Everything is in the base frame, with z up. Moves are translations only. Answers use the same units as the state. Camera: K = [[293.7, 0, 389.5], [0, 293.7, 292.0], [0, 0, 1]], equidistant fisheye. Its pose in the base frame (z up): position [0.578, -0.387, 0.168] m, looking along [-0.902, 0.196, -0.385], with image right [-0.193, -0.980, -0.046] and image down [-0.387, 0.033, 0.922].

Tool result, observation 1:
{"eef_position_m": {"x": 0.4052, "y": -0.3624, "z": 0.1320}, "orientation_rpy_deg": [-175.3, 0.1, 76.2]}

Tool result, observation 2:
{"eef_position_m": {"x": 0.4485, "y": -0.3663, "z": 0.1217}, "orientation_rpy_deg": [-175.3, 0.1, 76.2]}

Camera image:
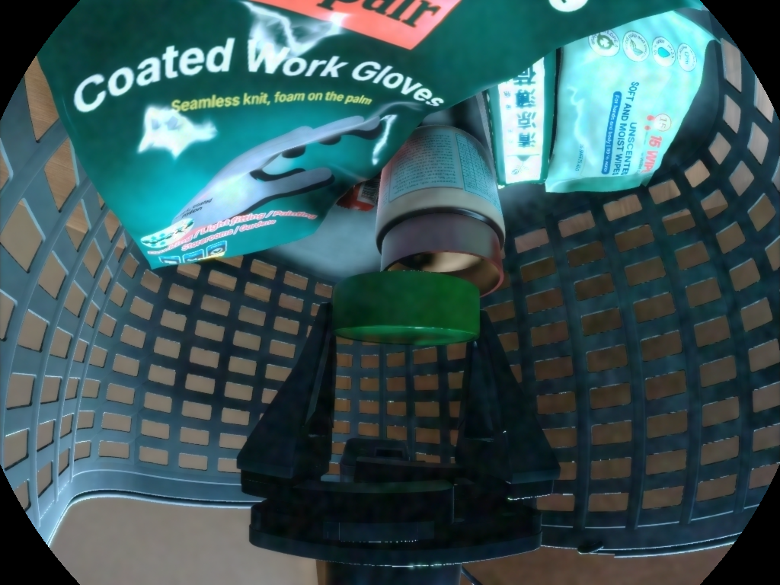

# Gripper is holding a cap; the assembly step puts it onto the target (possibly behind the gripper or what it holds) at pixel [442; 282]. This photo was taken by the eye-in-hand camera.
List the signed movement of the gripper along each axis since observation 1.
{"x": 0.0433, "y": -0.0039, "z": -0.0103}
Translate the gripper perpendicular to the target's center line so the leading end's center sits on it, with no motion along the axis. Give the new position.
{"x": 0.4461, "y": -0.3829, "z": 0.1217}
